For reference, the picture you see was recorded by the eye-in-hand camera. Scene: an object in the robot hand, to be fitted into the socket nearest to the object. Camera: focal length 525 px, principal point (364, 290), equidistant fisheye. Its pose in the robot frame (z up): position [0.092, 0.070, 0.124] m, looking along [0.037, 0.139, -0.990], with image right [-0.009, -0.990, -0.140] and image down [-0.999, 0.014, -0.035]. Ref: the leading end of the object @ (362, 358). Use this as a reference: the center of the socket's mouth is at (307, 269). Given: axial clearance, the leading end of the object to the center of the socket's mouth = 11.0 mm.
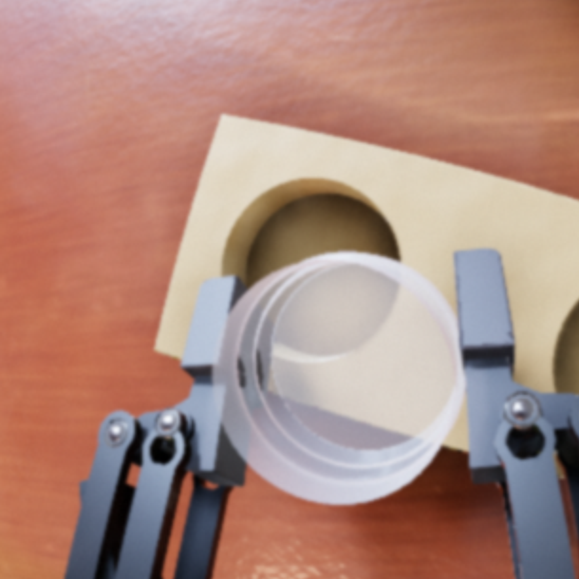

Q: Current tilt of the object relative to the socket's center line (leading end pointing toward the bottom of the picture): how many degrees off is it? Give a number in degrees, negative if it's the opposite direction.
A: -4
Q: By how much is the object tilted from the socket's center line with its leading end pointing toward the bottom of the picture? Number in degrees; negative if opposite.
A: -4
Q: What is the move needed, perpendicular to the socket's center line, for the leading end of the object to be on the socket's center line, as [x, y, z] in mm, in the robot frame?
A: [17.1, 12.7, 0.0]
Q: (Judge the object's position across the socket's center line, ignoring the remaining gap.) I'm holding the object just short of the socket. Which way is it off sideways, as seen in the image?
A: Right.
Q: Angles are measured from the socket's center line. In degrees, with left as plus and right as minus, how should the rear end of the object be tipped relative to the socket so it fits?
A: -3°
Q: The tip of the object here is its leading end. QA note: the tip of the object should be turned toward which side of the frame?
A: Left
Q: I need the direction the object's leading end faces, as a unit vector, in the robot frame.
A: [0.07, -0.05, -1.00]
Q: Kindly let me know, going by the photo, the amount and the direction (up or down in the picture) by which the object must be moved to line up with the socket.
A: Up, 17 mm
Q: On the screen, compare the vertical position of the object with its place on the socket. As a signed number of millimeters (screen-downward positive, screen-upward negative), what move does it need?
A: -17 mm
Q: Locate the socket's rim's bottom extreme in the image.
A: (307, 362)
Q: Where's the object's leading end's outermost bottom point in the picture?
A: (363, 451)
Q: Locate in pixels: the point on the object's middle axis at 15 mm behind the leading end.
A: (342, 374)
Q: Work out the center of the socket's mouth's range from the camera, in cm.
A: 10.7 cm
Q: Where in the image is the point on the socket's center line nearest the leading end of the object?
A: (292, 264)
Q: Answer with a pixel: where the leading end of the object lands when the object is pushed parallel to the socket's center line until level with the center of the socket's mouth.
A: (370, 353)
